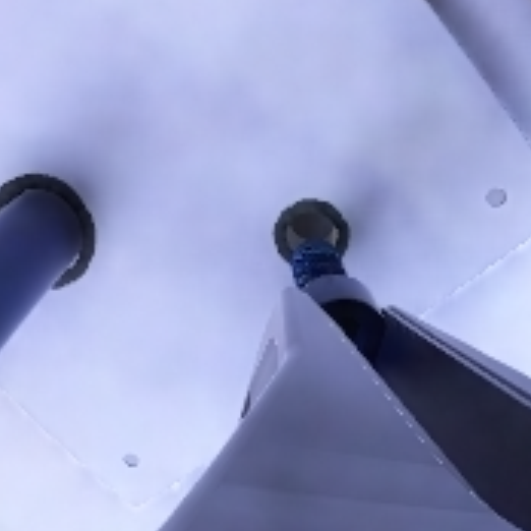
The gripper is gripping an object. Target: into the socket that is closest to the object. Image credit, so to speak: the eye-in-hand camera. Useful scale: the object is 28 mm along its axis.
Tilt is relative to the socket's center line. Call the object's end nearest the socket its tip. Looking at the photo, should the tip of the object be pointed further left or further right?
It should be pointed further right.

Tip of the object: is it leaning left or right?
Left.

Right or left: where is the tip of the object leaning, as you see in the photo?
left

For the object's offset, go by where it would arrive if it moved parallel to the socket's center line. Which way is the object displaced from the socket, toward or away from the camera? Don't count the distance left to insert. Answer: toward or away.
away

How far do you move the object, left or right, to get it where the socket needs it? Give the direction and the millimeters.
0.8 mm left
